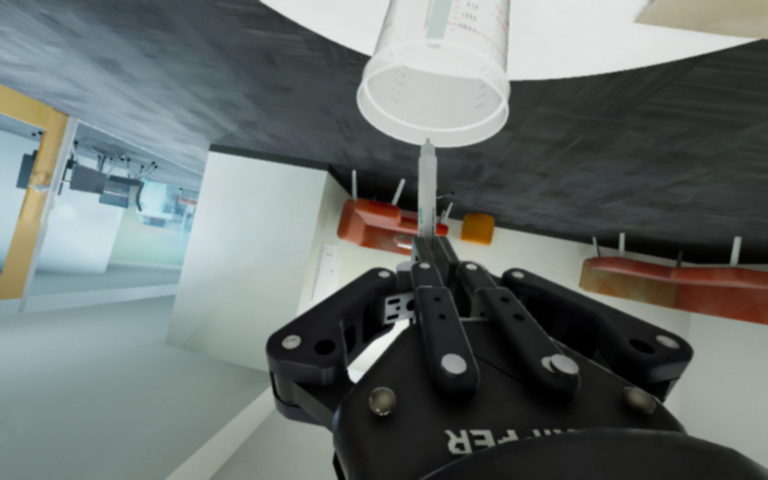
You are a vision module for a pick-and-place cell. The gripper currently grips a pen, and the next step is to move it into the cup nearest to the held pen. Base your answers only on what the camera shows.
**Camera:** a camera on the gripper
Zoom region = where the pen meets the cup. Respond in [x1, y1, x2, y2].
[300, 0, 590, 290]
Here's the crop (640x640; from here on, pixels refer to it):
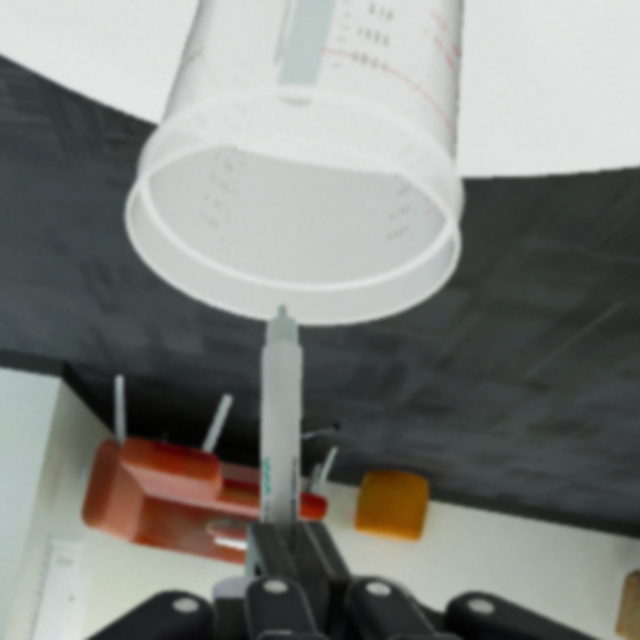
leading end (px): [282, 304]
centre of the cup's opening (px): [284, 255]
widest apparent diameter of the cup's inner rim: 325 px
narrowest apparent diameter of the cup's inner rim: 177 px
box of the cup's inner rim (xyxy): [129, 143, 453, 323]
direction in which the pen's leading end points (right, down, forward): [0.04, -0.98, 0.20]
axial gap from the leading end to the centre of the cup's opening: 9.1 mm
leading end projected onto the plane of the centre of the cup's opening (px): [287, 277]
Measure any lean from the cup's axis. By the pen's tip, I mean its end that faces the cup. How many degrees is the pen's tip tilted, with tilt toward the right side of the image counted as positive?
-9°
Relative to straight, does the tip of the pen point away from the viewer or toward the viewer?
away
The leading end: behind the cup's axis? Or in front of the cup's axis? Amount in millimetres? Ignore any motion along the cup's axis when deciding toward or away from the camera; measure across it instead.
behind, 12.6 mm
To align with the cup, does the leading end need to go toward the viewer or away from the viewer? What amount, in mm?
toward, 12.6 mm
